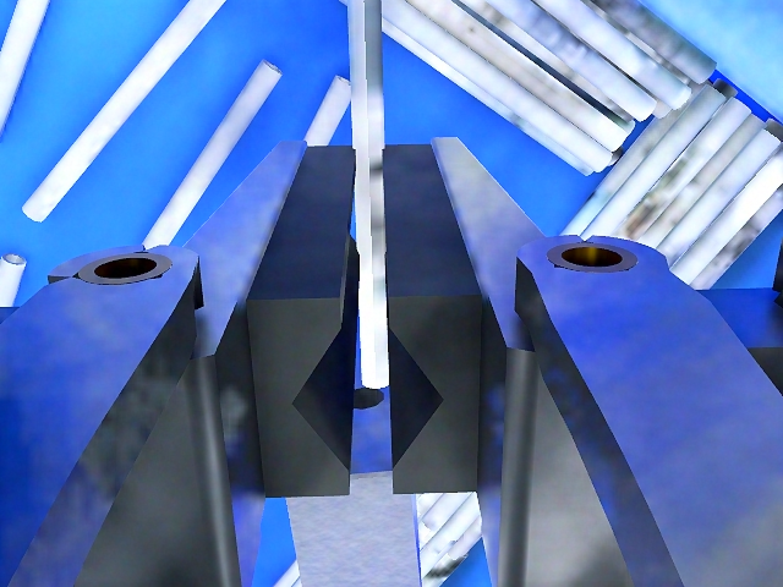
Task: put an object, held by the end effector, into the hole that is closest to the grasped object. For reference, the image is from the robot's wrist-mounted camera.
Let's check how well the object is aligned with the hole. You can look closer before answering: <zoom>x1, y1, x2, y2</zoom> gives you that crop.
<zoom>220, 190, 480, 450</zoom>
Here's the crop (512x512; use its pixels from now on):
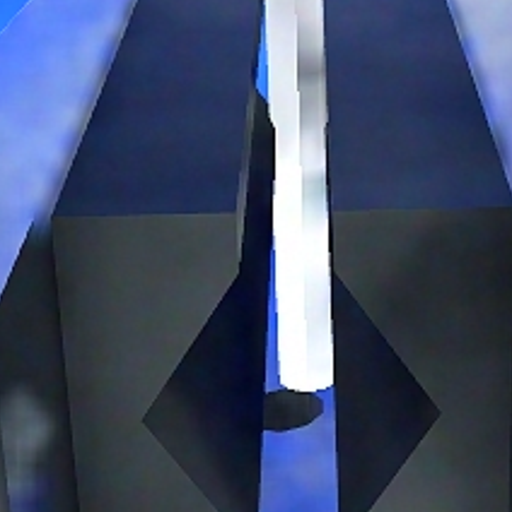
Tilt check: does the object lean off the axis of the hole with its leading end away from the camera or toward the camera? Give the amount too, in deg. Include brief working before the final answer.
Leading end at [308, 377]
30 mm back along its center line: [296, 41]
If it were straight, that would be at [269, 46]
The difference has a component of 3.6 px away from the camera
At about 3.84 px/mm, that's 3.6 / 3.84 = 0.9 mm
Its tail end leans asin(0.9 / 30) = 2° that way, so its leading end points toward the camera
So: 2° toward
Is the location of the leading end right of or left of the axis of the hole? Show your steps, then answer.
Leading end at [308, 377], hole at [282, 409]
Gap along the axis ≈ 3.2 mm
Pushed straight in, it lands at [311, 409]
Its miss has a component of 29.2 px right
Scale that way ≈ 11.51 px/mm
Offset = 29.2 / 11.51 = 2.5 mm
So: Right
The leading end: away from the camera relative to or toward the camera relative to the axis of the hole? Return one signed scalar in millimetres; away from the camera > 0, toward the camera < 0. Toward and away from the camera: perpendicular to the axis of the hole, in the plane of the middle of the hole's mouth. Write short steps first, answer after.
Leading end at [308, 377], hole at [282, 409]
Gap along the axis ≈ 3.2 mm
Pushed straight in, it lands at [311, 409]
Its miss has a component of 2.9 px toward the camera
Scale that way ≈ 5.97 px/mm
Offset = 2.9 / 5.97 = 0.5 mm
So: -0.5
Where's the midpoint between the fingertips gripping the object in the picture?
[297, 38]
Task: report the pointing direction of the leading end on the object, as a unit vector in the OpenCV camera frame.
[0.02, 0.93, 0.37]
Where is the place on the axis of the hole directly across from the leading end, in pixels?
[278, 378]
